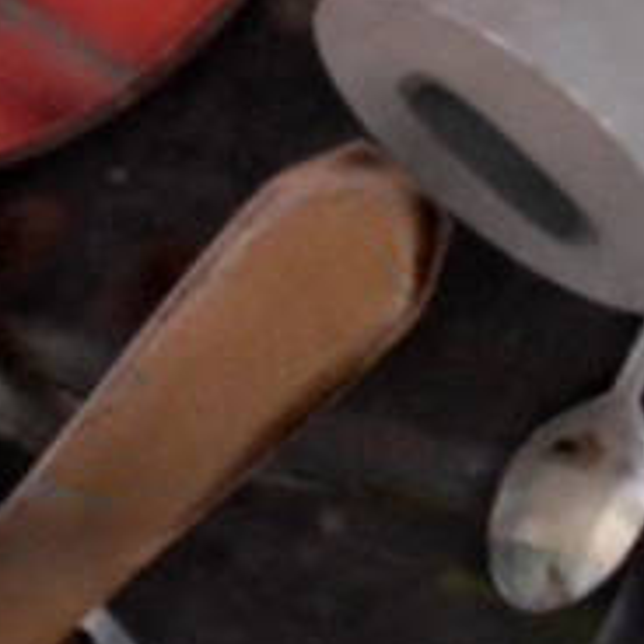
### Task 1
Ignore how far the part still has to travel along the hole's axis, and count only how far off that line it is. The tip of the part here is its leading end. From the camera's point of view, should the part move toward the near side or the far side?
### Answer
Toward the near side.

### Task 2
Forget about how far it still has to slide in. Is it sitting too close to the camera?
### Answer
No

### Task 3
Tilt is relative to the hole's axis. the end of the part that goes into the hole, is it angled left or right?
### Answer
right

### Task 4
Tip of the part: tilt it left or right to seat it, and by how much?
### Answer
Left by 2.9°

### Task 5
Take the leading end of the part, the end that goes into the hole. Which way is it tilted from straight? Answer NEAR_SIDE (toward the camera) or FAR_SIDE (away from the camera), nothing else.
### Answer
NEAR_SIDE

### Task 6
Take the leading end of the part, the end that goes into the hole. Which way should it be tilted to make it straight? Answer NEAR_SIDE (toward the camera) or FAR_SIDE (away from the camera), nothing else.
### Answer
FAR_SIDE

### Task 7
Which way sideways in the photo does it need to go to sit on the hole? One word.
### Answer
right

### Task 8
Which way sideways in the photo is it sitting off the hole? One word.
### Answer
left
